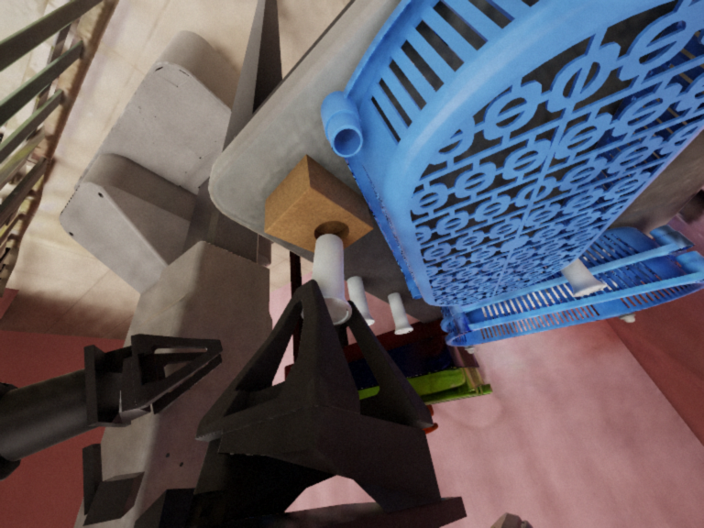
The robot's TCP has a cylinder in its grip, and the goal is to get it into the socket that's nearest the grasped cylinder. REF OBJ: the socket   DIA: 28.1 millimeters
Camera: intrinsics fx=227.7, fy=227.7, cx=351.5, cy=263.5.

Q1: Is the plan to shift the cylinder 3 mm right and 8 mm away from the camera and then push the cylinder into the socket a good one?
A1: No. That move goes the wrong way. Tilt the cylinder's back end 7° right and 15° away from the camera, pivoting on its leading end. Move the cylinder 3 mm right and 8 mm toward the camera. Then slide it straight in.
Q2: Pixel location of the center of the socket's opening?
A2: (331, 233)
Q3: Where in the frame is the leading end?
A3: (329, 244)
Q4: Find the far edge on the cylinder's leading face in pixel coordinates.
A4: (330, 254)
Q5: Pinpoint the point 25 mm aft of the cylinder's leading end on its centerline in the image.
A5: (328, 266)
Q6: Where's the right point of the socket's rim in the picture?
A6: (349, 230)
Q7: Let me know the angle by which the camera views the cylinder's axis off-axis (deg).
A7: 39°
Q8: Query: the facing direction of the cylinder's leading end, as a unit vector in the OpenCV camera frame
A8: [-0.04, -0.70, 0.72]
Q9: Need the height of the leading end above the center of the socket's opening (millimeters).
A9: 5 mm
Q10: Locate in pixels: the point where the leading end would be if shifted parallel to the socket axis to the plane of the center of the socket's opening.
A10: (328, 239)
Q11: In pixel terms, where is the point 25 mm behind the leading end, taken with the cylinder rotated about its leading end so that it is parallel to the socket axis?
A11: (333, 270)
